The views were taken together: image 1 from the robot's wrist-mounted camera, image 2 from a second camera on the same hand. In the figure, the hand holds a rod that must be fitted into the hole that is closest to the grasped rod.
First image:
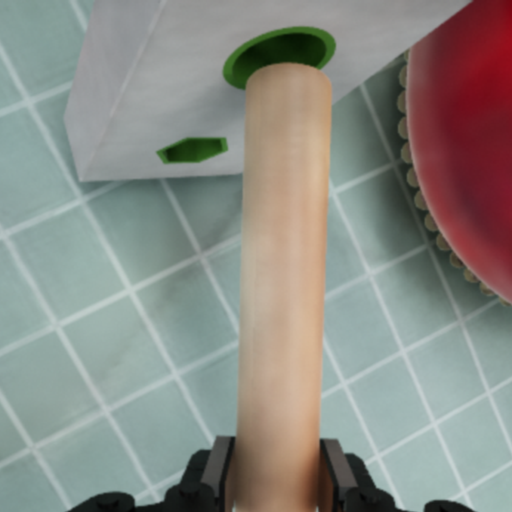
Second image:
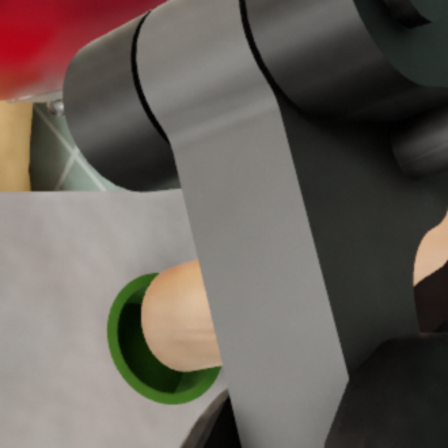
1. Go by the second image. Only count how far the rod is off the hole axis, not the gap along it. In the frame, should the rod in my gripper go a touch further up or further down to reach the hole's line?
down
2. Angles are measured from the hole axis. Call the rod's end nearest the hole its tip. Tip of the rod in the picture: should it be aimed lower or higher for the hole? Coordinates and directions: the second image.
lower
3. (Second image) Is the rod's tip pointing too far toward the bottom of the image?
No
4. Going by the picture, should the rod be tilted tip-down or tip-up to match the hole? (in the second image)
tip-down
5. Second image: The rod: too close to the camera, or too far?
Too far
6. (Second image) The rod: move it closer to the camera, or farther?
Closer
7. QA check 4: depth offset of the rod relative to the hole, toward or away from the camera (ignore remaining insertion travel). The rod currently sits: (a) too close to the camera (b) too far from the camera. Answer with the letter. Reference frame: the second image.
b
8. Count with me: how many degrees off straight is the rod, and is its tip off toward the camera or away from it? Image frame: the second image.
5 degrees, toward the camera.
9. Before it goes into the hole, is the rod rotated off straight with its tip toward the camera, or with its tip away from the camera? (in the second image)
It's rotated with its tip toward the camera.
